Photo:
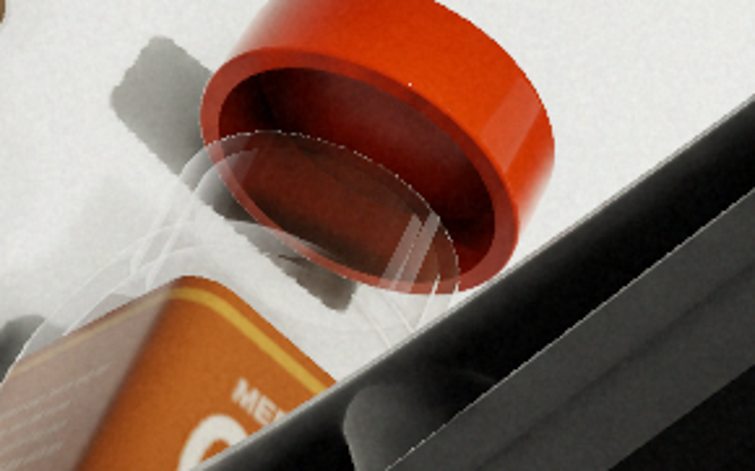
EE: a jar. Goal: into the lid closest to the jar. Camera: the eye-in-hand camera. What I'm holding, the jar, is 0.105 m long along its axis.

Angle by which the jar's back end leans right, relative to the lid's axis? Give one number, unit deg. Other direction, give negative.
4
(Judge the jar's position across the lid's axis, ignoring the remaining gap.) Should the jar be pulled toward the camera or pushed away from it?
pulled
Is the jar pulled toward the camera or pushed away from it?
pushed
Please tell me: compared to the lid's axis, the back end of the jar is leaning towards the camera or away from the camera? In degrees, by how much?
7° towards
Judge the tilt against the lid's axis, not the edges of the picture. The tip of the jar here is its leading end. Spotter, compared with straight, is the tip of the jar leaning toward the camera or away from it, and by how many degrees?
Away from the camera, 7°
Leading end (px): (314, 242)
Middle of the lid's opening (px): (353, 180)
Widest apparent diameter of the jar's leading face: 300 px
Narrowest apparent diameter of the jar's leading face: 185 px
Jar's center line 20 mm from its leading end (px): (257, 360)
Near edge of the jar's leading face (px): (366, 154)
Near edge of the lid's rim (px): (403, 98)
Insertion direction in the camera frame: [0.47, -0.79, 0.39]
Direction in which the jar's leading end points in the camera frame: [0.38, -0.79, 0.49]
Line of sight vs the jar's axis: 52°
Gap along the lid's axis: 8.3 mm
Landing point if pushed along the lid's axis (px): (343, 195)
